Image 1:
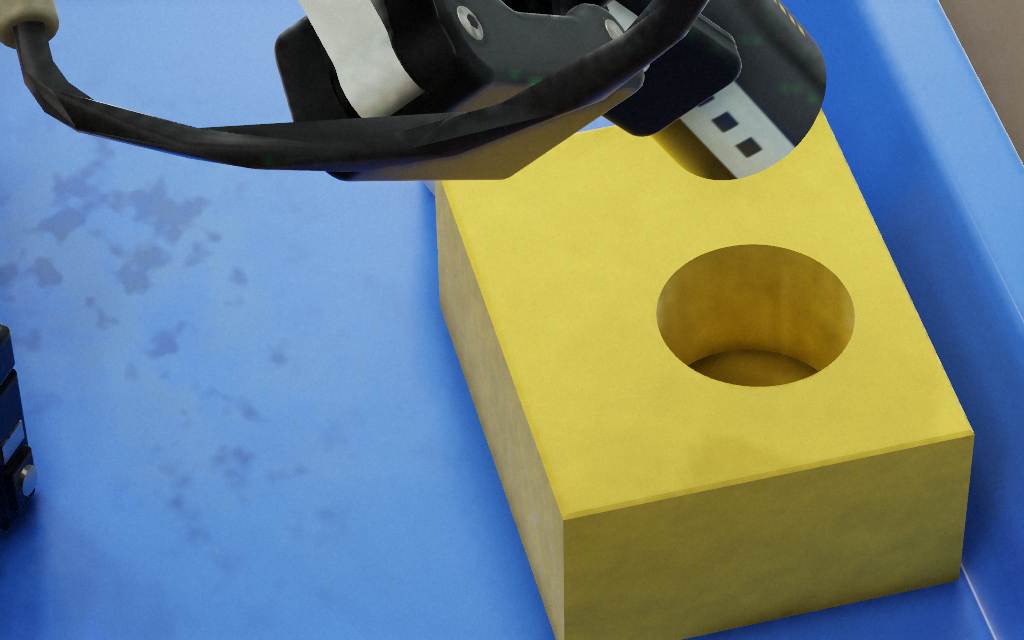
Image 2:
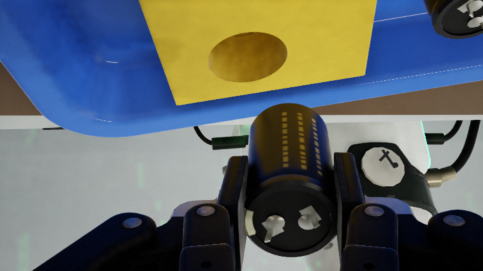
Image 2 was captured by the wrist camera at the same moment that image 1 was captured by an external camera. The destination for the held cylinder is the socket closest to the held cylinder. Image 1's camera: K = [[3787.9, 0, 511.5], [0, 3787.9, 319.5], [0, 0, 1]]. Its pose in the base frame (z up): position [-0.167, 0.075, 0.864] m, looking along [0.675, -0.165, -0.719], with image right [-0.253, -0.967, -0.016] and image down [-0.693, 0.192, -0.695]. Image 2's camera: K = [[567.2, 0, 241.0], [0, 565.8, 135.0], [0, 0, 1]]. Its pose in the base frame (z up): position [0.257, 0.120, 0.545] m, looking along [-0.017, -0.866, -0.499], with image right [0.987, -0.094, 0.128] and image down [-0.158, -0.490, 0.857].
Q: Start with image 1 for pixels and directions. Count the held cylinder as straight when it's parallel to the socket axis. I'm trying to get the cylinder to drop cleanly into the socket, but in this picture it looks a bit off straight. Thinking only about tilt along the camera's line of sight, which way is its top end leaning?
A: Toward the camera
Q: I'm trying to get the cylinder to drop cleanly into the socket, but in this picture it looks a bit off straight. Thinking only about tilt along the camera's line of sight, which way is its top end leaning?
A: Toward the camera
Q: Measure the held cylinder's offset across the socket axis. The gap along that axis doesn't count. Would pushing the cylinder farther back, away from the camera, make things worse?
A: Yes
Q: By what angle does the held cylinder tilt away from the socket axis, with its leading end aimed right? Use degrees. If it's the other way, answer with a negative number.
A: 26
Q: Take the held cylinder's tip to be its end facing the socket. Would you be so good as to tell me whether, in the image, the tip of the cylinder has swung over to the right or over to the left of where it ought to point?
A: It has swung 26° over to the right.
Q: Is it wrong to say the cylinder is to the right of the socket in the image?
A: Yes
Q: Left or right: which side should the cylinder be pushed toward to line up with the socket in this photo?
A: right
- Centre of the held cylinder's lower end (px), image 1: (744, 100)
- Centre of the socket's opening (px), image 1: (755, 314)
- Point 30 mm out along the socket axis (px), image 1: (761, 188)
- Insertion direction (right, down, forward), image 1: [0.02, 0.69, 0.72]
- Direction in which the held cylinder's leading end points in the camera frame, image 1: [0.47, 0.42, 0.78]
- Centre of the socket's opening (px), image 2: (247, 58)
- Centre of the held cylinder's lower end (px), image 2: (288, 136)
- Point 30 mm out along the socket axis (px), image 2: (257, 118)
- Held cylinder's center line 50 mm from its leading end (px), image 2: (291, 218)
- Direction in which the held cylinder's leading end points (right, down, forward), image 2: [0.05, -0.50, 0.86]
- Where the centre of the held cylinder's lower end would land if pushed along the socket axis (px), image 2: (272, 54)
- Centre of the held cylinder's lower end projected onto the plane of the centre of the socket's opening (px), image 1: (738, 272)
